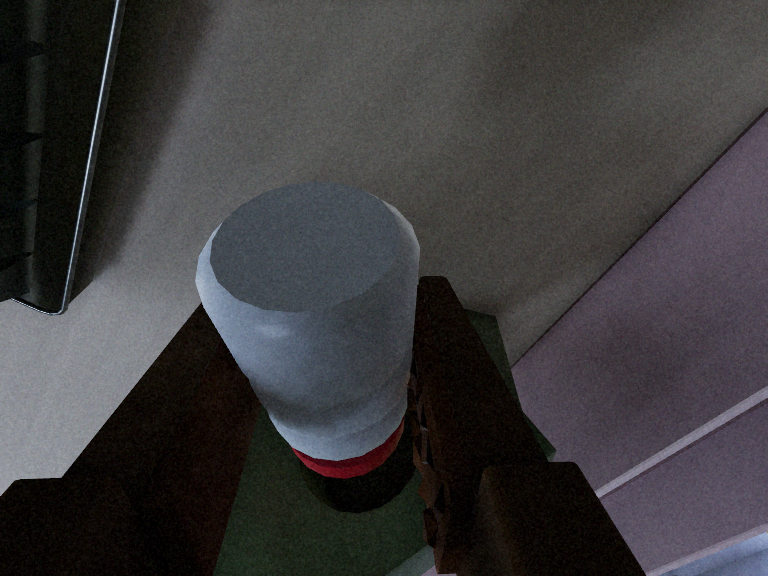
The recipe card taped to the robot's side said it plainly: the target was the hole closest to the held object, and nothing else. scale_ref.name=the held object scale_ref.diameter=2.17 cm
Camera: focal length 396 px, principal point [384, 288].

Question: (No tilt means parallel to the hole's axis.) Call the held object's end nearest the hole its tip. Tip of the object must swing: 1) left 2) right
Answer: 2
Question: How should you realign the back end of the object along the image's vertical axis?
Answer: Tilt it down
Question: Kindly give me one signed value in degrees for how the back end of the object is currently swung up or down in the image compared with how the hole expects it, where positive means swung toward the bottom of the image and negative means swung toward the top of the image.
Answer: -2°
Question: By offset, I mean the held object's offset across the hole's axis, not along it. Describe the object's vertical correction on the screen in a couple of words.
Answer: Move it down
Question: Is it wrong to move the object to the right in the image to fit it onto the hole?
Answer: No
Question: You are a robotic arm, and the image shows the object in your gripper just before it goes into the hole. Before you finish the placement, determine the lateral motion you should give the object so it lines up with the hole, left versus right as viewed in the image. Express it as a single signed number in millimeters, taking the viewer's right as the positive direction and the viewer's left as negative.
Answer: +1.0 mm
